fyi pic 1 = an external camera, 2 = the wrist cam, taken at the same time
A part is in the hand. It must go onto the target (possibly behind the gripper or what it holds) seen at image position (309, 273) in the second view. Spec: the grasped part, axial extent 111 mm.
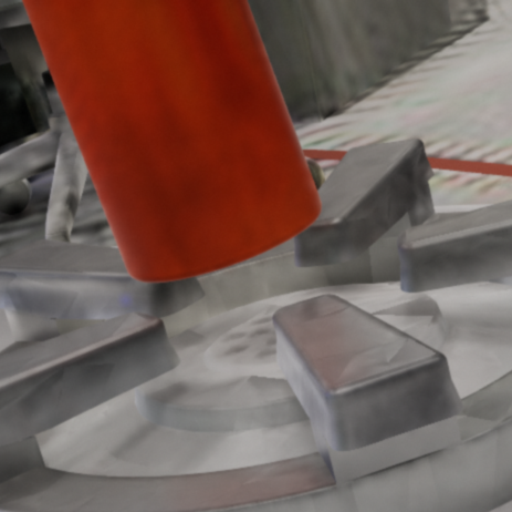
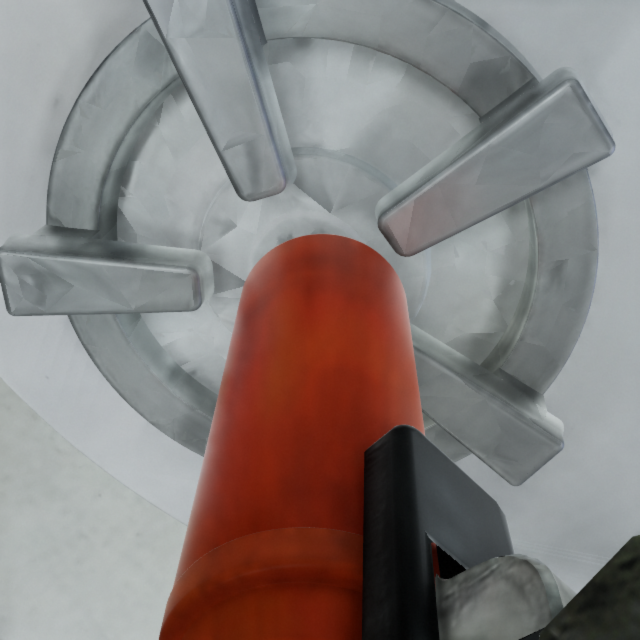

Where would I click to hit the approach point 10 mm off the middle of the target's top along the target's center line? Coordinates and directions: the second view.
(302, 290)
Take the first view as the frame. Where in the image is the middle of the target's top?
(283, 331)
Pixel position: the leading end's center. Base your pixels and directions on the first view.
(227, 243)
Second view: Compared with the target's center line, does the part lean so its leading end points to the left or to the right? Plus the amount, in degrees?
left, 6 degrees
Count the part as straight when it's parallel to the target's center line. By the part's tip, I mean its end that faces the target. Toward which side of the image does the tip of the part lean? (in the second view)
Left
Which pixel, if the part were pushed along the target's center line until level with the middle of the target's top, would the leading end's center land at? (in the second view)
(333, 276)
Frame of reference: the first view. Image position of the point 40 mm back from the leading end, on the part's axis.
(147, 22)
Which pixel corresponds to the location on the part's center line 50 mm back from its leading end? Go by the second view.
(311, 456)
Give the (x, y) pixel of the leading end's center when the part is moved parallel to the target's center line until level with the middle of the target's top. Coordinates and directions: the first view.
(251, 336)
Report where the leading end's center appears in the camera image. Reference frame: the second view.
(323, 308)
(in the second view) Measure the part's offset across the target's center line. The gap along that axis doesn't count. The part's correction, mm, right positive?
-6 mm
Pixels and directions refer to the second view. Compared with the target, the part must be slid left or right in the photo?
Left
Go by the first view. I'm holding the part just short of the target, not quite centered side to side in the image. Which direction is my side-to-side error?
Leftward.
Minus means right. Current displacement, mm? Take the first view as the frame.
6 mm
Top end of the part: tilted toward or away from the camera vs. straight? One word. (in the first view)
away
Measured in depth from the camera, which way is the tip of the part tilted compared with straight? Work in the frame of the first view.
Toward the camera
